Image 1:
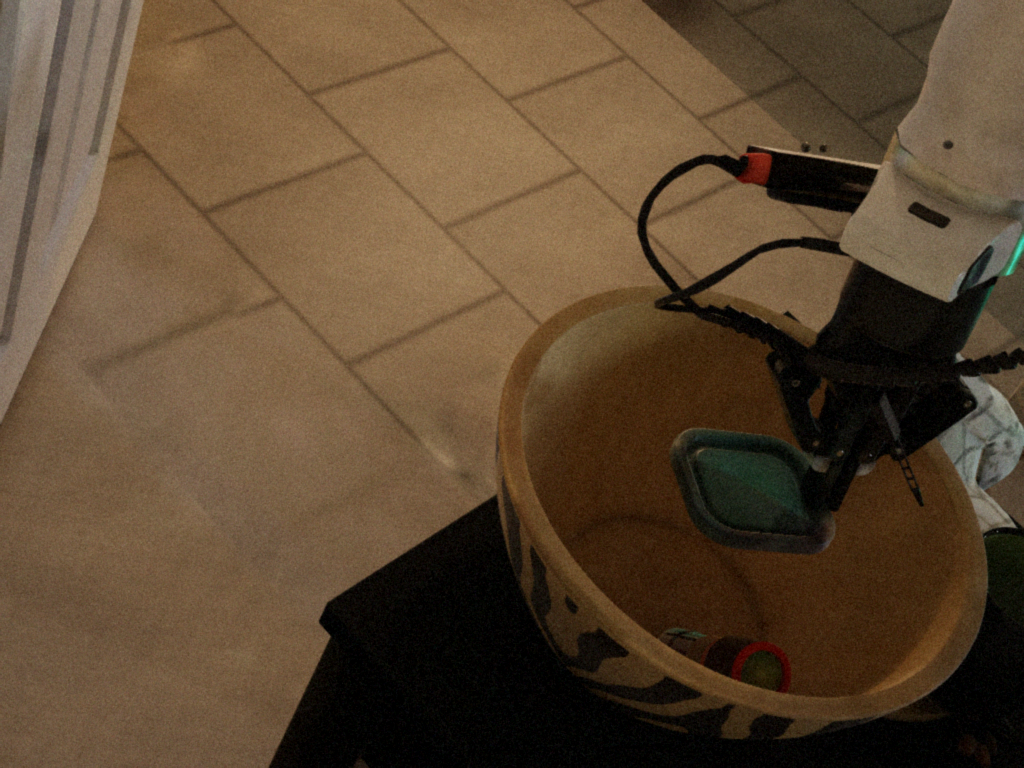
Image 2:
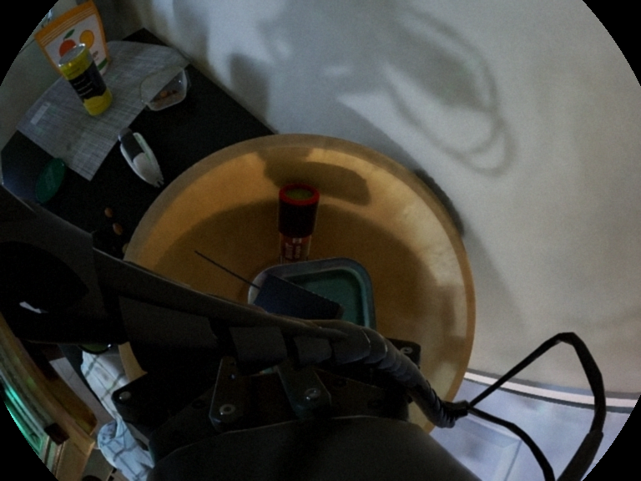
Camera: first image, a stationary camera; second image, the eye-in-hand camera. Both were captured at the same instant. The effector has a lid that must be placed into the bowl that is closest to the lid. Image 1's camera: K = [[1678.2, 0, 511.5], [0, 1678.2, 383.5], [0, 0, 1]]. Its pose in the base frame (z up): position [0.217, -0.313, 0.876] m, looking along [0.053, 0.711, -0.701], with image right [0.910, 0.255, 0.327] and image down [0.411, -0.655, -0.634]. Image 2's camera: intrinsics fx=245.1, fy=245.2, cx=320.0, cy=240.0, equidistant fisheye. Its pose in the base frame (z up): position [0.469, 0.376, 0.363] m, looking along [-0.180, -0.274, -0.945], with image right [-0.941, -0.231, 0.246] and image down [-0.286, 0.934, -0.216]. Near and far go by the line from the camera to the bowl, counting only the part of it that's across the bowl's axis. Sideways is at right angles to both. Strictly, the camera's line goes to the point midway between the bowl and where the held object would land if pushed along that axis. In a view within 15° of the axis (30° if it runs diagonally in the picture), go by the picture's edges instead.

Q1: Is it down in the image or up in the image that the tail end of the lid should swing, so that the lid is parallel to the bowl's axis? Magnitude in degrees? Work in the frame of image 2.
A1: up, 7°
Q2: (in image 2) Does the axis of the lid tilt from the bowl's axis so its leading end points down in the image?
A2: no
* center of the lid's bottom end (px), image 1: (749, 493)
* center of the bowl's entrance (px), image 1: (708, 541)
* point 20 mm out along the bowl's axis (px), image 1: (722, 522)
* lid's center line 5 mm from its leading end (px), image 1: (752, 488)
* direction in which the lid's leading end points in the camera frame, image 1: [-0.29, 0.73, 0.62]
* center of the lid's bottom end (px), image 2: (315, 322)
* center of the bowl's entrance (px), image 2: (306, 317)
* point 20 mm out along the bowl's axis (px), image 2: (311, 319)
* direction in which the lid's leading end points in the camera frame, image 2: [-0.28, 0.09, 0.96]
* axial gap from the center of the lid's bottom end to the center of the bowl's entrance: 0.0512 m
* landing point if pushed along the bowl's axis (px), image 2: (303, 316)
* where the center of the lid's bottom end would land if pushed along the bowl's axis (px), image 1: (714, 542)
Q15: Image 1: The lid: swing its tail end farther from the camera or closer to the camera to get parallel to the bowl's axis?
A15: closer
